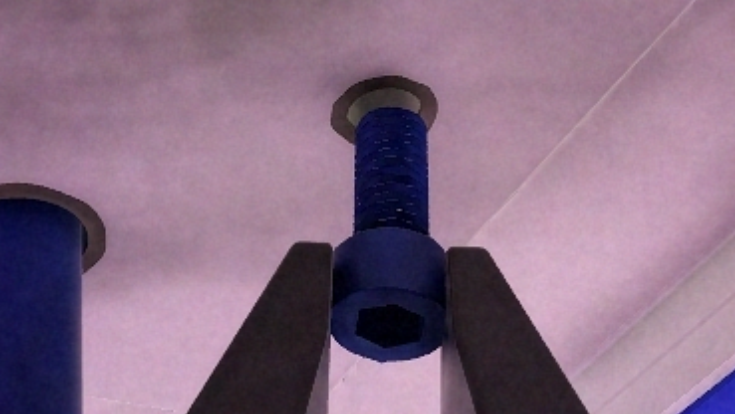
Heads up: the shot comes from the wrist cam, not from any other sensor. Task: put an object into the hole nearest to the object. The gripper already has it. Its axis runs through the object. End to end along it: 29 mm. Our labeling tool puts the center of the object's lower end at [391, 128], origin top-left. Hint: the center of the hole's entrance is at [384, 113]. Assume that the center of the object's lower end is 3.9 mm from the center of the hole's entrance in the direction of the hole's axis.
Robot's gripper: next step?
Swing the object's rear end 8° to the right and 5° away from the viewer, pivoting on its leading end. Shift the object 1.7 mm away from the viewer. Then push it straight in.
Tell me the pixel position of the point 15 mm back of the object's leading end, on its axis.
[388, 226]
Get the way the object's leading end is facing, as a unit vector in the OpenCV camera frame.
[0.06, -0.71, 0.70]
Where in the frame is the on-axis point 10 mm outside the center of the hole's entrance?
[396, 179]
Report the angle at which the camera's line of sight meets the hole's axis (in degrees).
49°
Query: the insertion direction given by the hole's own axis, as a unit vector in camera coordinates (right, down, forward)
[-0.10, -0.75, 0.65]
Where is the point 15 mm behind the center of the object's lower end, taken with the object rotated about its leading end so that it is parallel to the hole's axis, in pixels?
[410, 231]
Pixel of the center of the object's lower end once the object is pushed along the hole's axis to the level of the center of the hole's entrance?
[386, 103]
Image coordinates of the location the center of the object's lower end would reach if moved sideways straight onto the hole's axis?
[388, 138]
